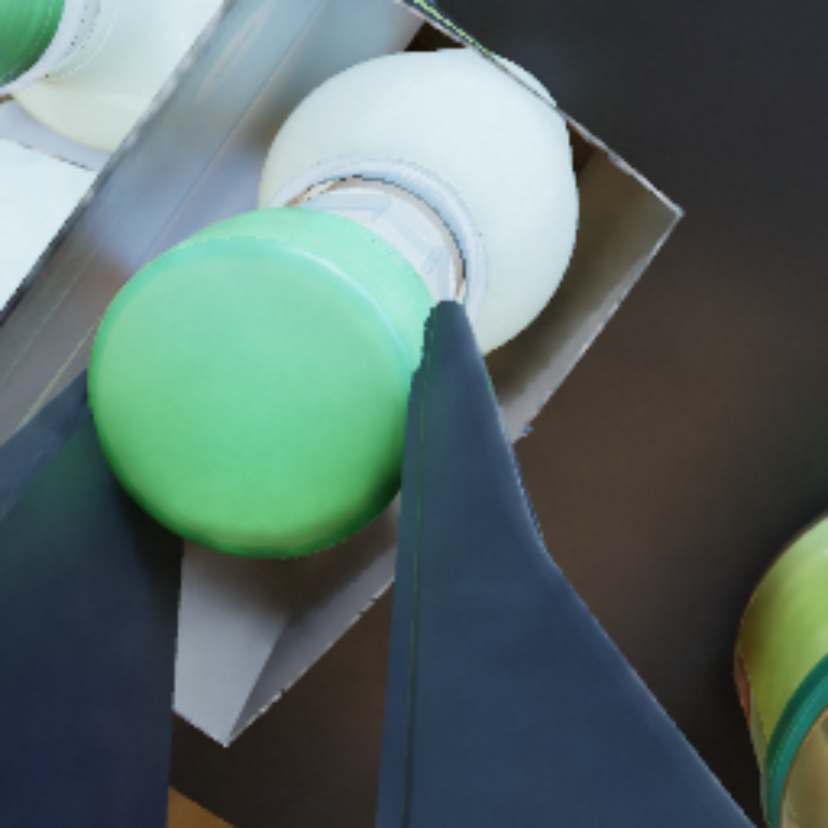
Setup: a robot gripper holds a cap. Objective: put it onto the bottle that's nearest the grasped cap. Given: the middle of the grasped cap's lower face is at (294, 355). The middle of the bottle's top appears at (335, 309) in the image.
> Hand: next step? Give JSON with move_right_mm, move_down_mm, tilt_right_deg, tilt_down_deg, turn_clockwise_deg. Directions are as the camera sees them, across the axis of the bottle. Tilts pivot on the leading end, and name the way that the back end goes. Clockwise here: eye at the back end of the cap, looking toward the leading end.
{"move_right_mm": 1.1, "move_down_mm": -1.1, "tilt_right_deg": -1, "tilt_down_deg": 2, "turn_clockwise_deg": 0}
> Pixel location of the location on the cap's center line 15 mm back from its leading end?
(252, 399)
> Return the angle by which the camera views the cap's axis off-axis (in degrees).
17°
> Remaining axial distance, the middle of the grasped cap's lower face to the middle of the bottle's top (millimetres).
13.6 mm
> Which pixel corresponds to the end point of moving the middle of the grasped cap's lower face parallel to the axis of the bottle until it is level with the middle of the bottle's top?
(324, 320)
